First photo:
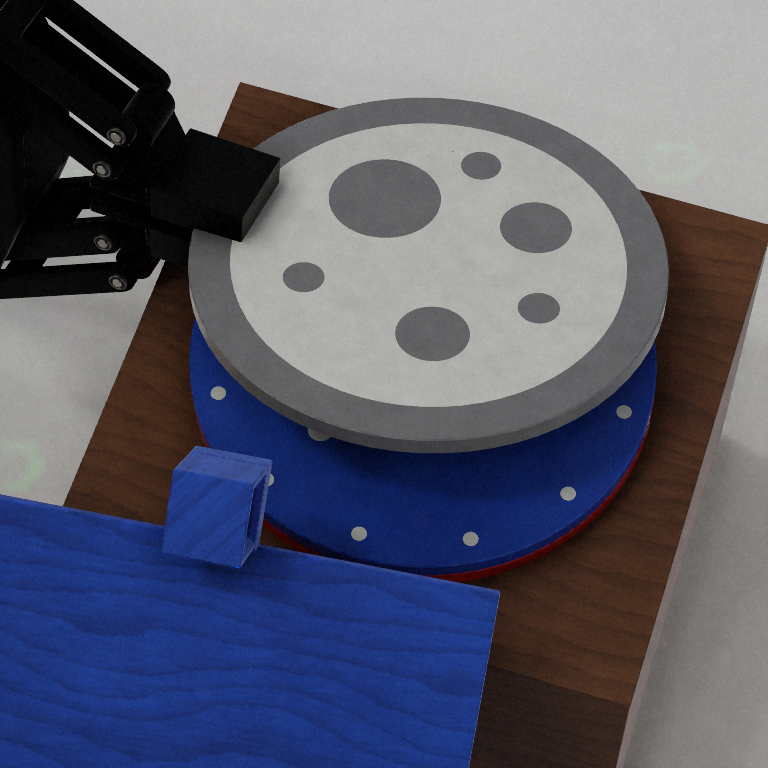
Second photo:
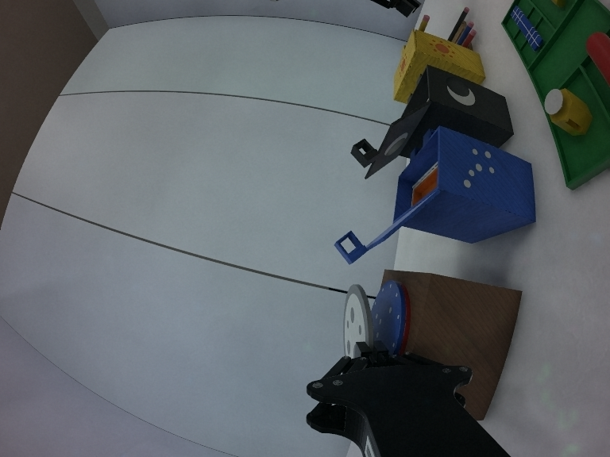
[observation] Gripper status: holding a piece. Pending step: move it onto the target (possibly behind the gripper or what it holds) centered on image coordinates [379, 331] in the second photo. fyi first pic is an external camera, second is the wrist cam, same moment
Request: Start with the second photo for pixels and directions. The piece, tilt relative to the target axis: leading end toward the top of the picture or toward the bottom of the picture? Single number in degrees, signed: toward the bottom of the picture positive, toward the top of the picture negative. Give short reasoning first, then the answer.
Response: Leading end at (358, 337)
10 mm back along its center line: (346, 337)
If it were straight, that would be at (346, 335)
The difference has a component of 2.6 px toward the bottom of the picture
At about 1.16 px/mm, that's 2.6 / 1.16 = 2.2 mm
Its tail end leans asin(2.2 / 10) = 13° that way, so its leading end points toward the top of the picture
=> -13
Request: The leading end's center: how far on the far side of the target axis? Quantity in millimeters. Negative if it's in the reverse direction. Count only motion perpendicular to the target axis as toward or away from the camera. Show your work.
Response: The second photo: leading end at (358, 337), target at (379, 331)
The first photo: leading end at (428, 273), target at (423, 355)
Let g be the gap along the axis, d the offset away from the second photo's camera, and s the offset downward in the second photo
s ≈ 8.0 mm
In the second photo it looks 17.1 mm out along the axis: 0.95 g + 0.3 d - 0.01 s = 17.1
In the first photo it looks 0.2 mm across the axis (right is positive): 1.0 d + 0.04 s = 0.2
Solving: g = 18.1 mm, d = -0.1 mm
=> -0.1
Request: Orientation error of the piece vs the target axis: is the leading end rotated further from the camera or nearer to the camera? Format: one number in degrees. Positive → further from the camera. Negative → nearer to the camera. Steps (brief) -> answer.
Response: If it were straight, the piece would be seen about 76° from end-on
It's seen about 76° from end-on
Its tail end leans 76 - 76 = 0°
=> 0
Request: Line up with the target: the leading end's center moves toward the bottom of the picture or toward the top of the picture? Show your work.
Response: Leading end at (358, 337), target at (379, 331)
Gap along the axis ≈ 18.0 mm
Pushed straight on, it lands at (377, 340)
Its miss has a component of 9.1 px toward the bottom of the picture
Scale that way ≈ 1.14 px/mm
Offset = 9.1 / 1.14 = 8.0 mm
=> up
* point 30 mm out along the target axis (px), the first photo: (426, 276)
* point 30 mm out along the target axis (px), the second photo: (346, 325)
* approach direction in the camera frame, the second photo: [0.97, 0.22, -0.04]
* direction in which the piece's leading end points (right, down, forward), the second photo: [1.00, 0.01, 0.05]
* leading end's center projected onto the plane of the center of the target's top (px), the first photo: (425, 320)
